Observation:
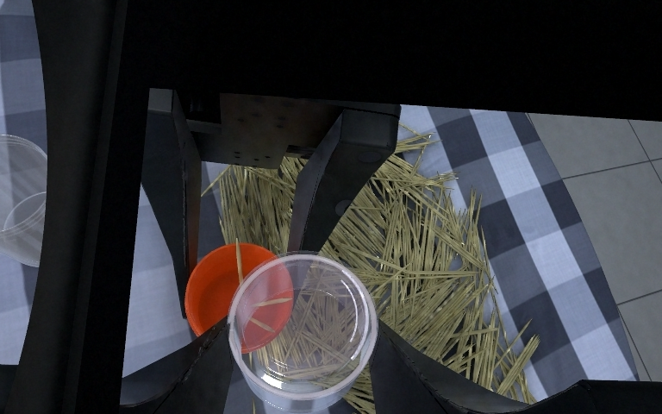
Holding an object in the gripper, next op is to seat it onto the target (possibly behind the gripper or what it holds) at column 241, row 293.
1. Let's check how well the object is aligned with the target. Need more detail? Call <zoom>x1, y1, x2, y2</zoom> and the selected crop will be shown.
<zoom>60, 34, 440, 414</zoom>
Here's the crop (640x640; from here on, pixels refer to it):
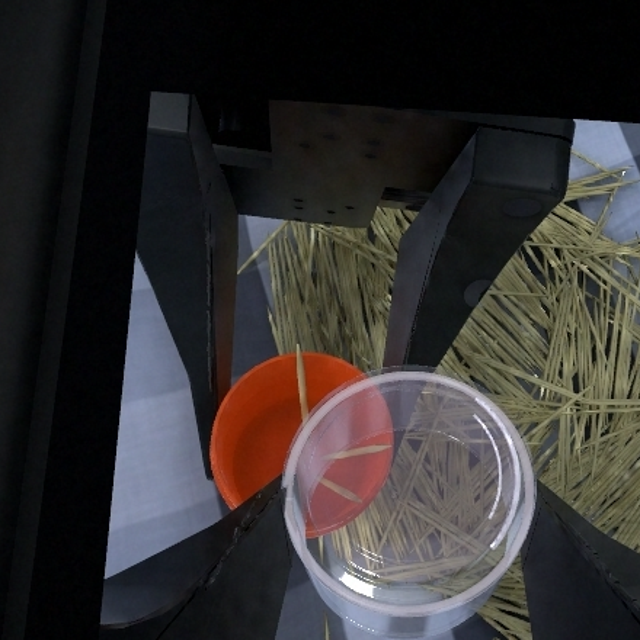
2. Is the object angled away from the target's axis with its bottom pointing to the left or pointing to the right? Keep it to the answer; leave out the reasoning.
right
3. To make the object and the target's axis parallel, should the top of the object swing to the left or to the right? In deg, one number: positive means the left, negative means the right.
-7.9
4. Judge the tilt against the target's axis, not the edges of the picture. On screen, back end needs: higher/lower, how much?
Lower, 13.8°
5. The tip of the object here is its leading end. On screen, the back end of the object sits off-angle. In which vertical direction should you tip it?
Down
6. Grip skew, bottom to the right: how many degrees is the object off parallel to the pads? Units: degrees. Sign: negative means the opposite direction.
-0.1
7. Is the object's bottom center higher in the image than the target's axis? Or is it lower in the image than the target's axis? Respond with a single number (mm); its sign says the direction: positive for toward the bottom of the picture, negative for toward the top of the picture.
+20.9
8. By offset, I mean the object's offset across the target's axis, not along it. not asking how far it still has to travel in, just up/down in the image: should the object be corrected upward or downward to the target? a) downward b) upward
b
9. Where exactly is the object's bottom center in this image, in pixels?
[407, 524]
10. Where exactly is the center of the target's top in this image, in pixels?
[305, 437]
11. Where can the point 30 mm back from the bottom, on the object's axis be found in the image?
[410, 477]
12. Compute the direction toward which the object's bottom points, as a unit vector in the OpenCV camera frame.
[-0.07, 0.57, 0.82]
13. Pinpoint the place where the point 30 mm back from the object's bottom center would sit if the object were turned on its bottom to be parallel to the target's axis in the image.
[432, 515]
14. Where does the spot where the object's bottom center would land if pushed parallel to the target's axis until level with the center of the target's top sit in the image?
[398, 527]
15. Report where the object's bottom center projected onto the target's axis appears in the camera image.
[306, 428]
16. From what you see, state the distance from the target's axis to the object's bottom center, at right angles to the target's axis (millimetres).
31.9 mm
